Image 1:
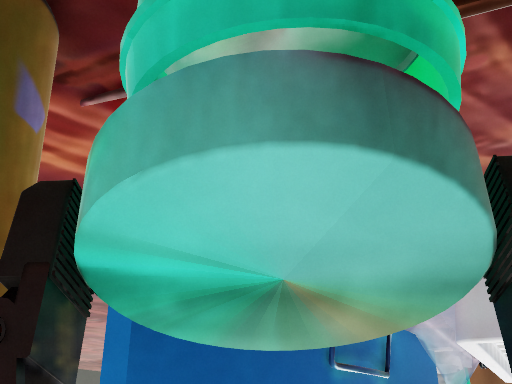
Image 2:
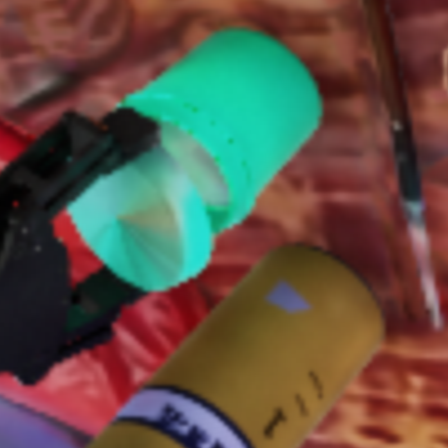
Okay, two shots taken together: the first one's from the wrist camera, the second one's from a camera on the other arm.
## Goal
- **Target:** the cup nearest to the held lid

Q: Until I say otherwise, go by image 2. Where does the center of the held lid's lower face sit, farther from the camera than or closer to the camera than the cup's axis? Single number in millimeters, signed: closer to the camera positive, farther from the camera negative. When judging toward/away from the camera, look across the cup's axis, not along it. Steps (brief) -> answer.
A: Image 2: leading end at (147,200), cup at (166,174)
Image 1: leading end at (280,200), cup at (292,127)
Let g be the gap along the axis, d the offset away from image 2's camera, and s the offset to the right in image 2
s ≈ 1.6 mm
In image 2 it looks 12.3 mm out along the axis: 0.77 g + 0.64 d = 12.3
In image 1 it looks 12.5 mm out along the axis: 0.87 g - 0.25 d + 0.43 s = 12.5
Solving: g = 14.2 mm, d = 2.1 mm
Final answer: -2.1
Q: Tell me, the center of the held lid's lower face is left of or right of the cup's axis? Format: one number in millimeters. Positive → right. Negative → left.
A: +1.6
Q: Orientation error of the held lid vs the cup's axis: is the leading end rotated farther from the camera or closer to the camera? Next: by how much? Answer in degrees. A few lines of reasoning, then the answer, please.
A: If it were straight, the held lid would be seen about 51° from end-on
It's seen about 58° from end-on
Its rear end leans 58 - 51 = 7° farther from the camera, so its leading end points closer to the camera
Final answer: Closer, 7°
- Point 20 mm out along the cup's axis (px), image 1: (296,230)
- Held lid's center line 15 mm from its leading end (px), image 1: (283,277)
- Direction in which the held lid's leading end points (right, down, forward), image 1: [0.00, -0.80, 0.59]
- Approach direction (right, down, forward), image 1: [-0.01, -0.92, 0.40]
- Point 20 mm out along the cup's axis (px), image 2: (138,202)
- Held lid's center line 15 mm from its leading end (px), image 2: (118,217)
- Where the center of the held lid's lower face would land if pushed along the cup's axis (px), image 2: (167,180)
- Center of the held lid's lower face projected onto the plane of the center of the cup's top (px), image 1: (278,129)
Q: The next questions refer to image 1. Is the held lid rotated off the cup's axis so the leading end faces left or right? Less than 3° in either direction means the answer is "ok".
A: ok
